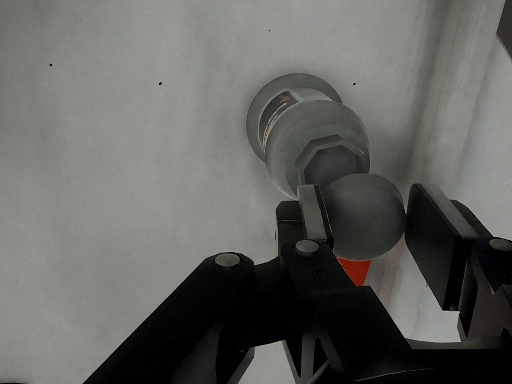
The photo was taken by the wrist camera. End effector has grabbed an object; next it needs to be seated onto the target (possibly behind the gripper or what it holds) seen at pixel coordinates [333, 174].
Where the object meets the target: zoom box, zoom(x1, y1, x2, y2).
zoom(220, 90, 450, 320)
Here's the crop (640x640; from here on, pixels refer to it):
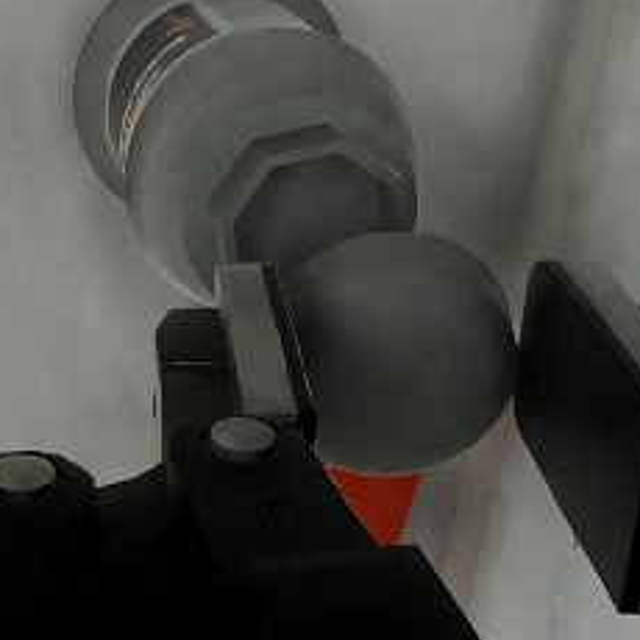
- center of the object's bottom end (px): (383, 341)
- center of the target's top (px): (317, 236)
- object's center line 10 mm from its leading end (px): (399, 391)
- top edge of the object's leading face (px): (397, 231)
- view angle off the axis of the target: 25°
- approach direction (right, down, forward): [-0.12, -0.37, 0.92]
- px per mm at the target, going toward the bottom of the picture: 7.9
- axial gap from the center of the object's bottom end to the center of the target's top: 7.3 mm
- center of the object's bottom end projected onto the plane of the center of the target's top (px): (365, 316)
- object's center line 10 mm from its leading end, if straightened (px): (409, 377)
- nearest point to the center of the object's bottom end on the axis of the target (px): (333, 257)

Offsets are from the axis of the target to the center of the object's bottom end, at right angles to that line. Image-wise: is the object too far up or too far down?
Too far down

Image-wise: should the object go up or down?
Up

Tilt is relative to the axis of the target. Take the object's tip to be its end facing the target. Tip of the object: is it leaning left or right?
Right.

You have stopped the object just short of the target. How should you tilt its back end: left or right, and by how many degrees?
Right, 6°

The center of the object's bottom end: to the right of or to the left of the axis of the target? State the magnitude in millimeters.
6.7 mm right

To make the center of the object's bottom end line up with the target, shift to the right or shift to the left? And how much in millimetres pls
6.7 mm left

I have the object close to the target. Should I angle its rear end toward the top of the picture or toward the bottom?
Top
